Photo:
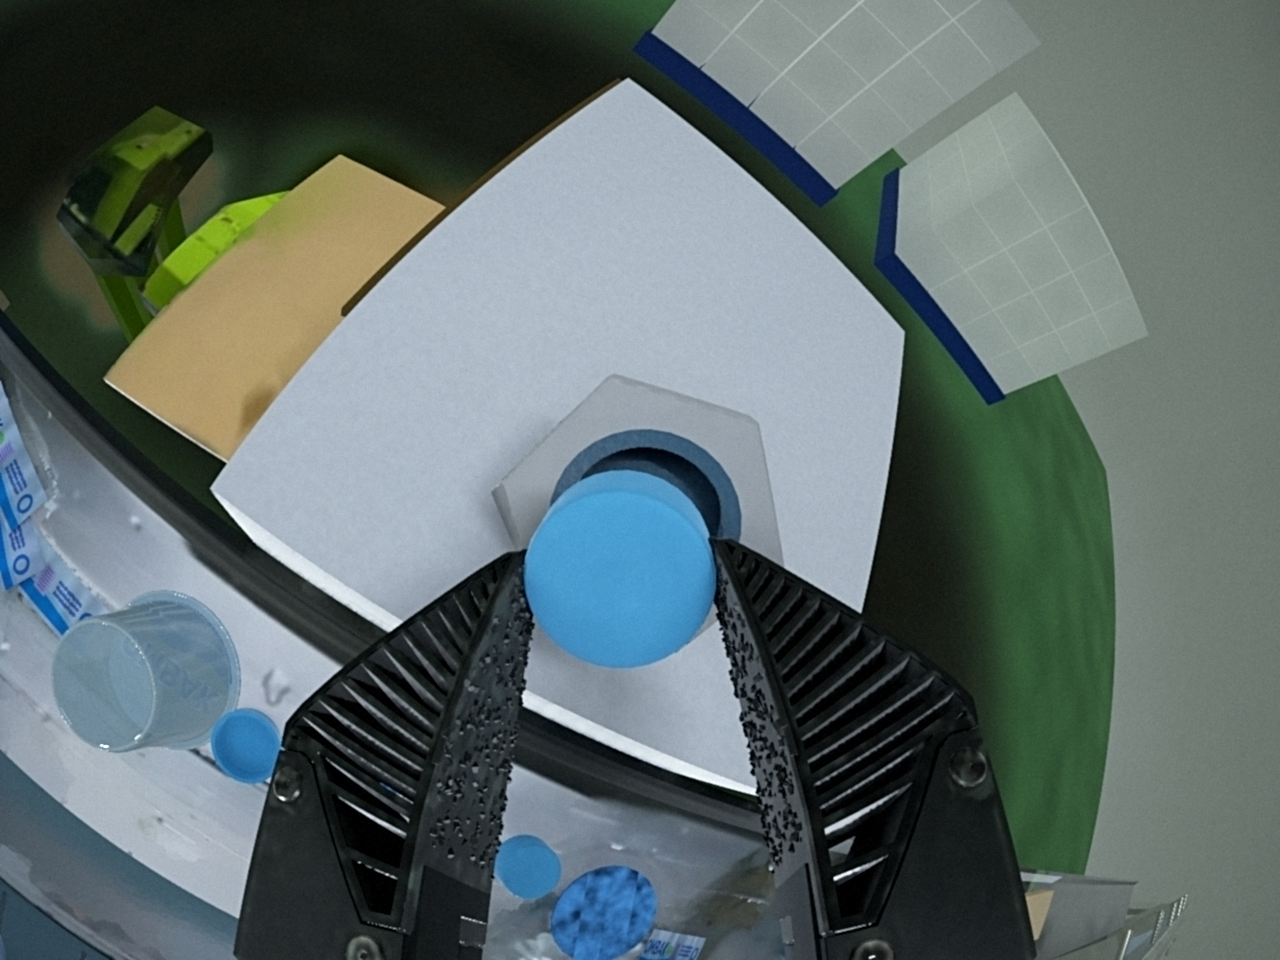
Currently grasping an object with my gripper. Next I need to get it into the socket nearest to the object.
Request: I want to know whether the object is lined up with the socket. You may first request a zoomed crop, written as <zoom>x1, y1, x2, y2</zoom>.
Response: <zoom>440, 330, 790, 680</zoom>
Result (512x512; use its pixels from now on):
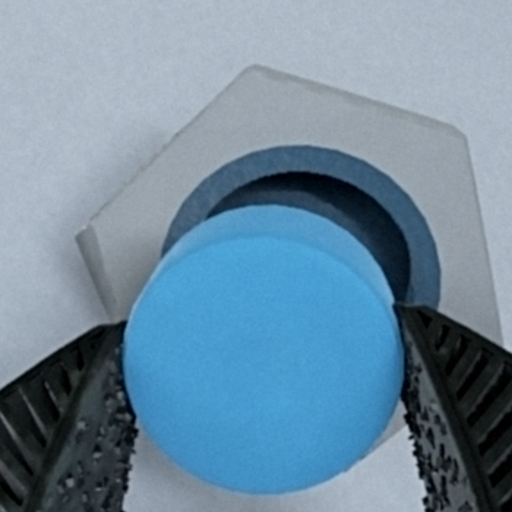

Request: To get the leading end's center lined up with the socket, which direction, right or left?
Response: right

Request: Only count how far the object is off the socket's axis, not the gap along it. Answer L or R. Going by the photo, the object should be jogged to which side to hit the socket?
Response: R

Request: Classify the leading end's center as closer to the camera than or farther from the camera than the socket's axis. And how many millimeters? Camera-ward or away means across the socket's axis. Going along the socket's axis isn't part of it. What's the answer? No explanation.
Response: closer, 3 mm

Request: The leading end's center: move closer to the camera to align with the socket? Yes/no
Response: no

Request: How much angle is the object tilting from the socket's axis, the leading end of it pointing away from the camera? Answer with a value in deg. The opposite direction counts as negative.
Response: +4

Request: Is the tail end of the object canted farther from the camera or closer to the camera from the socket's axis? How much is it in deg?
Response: closer, 4°
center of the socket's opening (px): x=298, y=286
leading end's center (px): x=268, y=332
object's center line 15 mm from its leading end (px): x=261, y=371
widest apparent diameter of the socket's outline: 232 px
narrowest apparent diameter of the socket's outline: 219 px
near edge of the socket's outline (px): x=321, y=173
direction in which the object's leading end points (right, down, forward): [0.03, -0.16, 0.99]
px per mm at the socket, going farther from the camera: 5.7
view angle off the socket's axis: 18°
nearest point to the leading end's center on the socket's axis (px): x=287, y=354
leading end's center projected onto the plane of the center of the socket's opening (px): x=283, y=268
